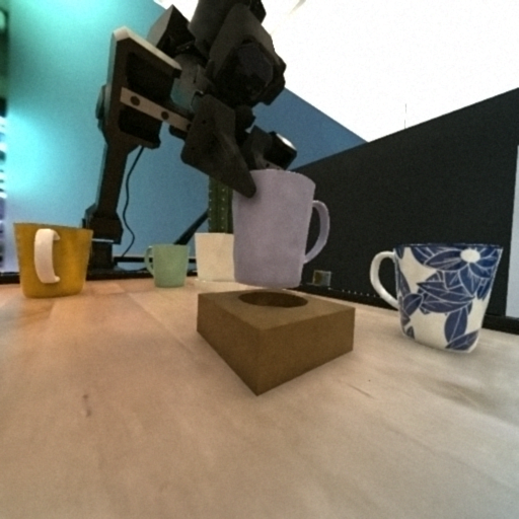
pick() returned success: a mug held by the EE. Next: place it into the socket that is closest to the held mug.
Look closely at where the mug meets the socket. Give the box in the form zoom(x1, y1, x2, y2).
zoom(150, 130, 370, 350)
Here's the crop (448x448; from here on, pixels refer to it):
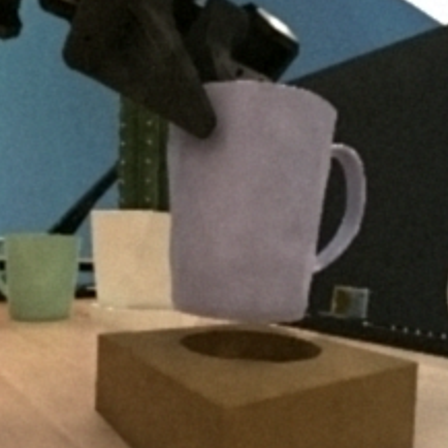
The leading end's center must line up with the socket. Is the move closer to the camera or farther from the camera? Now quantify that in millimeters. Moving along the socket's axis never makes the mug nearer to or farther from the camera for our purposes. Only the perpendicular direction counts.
Hard to tell from this view: probably between 10.0 mm closer and 10.0 mm farther. A closer look or another angle would help.
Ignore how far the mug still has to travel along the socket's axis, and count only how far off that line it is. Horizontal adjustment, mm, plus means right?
7.6 mm
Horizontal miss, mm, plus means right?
-7.6 mm
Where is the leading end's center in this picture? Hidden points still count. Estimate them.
x=237, y=310
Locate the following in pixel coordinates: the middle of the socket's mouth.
x=250, y=343
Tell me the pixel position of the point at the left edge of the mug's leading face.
x=173, y=305
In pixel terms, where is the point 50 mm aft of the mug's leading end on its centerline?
x=244, y=214
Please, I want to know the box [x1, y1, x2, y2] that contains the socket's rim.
[179, 330, 322, 362]
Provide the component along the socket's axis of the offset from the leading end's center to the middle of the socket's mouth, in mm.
16.8 mm
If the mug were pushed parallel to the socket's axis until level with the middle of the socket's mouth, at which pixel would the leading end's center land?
x=235, y=341
